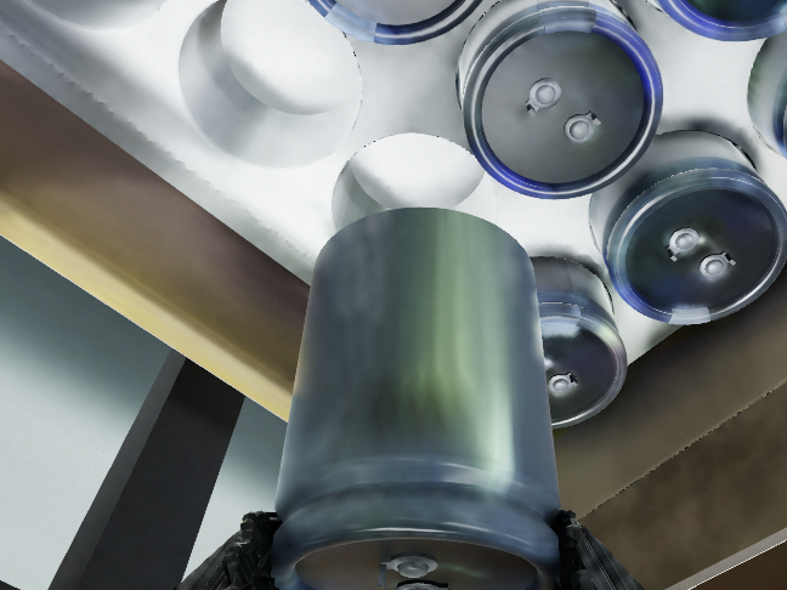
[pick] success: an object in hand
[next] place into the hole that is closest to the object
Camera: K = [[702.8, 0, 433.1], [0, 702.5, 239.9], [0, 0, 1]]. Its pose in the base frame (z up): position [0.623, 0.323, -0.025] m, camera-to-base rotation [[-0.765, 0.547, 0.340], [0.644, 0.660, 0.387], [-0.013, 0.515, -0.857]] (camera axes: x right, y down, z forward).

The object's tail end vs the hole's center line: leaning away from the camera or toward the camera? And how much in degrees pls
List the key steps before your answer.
If it were straight, the object would be seen about 34° from end-on
It's seen about 51° from end-on
Its tail end leans 51 - 34 = 17° away from the camera, so its leading end points toward the camera
So: Away, 17°
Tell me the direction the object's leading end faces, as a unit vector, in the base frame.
[-0.18, -0.22, -0.96]
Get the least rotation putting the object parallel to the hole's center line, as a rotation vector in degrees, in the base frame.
[13, -10, 0]
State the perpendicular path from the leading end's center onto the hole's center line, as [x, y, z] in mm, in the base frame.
[9.8, 6.2, 0.0]
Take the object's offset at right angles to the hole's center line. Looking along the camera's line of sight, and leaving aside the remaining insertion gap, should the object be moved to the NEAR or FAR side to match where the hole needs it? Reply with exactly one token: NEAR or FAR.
FAR
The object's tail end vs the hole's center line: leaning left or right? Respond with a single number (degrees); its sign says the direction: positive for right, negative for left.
1
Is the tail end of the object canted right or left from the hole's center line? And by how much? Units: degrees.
Right, 1°
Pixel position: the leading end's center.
(423, 280)
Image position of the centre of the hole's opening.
(413, 211)
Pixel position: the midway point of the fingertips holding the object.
(417, 551)
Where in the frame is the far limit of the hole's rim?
(410, 280)
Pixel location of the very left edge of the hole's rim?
(330, 206)
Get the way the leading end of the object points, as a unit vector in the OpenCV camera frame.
[0.01, -0.74, 0.68]
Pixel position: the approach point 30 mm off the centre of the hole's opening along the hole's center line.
(408, 283)
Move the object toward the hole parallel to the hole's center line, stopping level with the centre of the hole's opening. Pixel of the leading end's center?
(428, 169)
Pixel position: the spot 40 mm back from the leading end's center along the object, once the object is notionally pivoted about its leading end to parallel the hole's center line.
(415, 459)
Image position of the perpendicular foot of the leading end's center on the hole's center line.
(404, 330)
